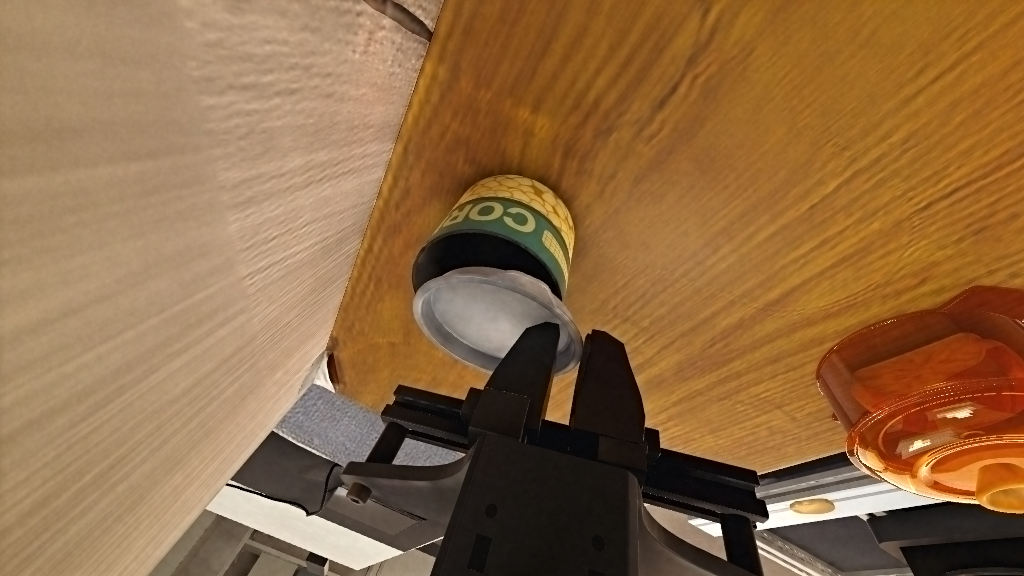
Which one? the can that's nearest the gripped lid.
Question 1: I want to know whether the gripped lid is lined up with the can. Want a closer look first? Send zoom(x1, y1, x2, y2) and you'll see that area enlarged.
zoom(380, 120, 690, 430)
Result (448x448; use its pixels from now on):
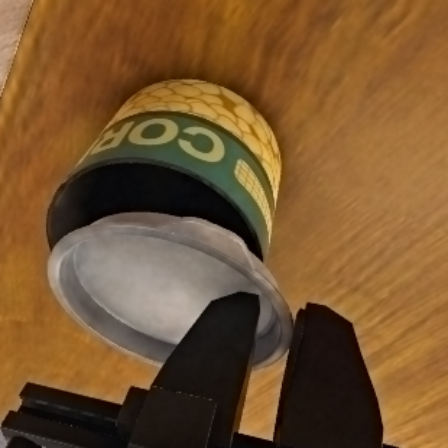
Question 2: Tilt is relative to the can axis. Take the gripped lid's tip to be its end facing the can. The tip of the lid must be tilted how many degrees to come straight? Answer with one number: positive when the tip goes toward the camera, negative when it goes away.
-11°
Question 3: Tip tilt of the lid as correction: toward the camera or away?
As correction, the tip should be tilted 11° away from the camera.
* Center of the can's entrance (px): (152, 257)
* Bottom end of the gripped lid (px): (174, 287)
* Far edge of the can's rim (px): (128, 321)
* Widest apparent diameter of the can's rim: 218 px
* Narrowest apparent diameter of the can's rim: 157 px
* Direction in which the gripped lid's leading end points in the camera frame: [0.26, -0.74, 0.62]
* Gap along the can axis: 8.6 mm
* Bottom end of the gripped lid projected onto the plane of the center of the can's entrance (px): (182, 267)
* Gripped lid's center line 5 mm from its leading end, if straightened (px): (170, 300)
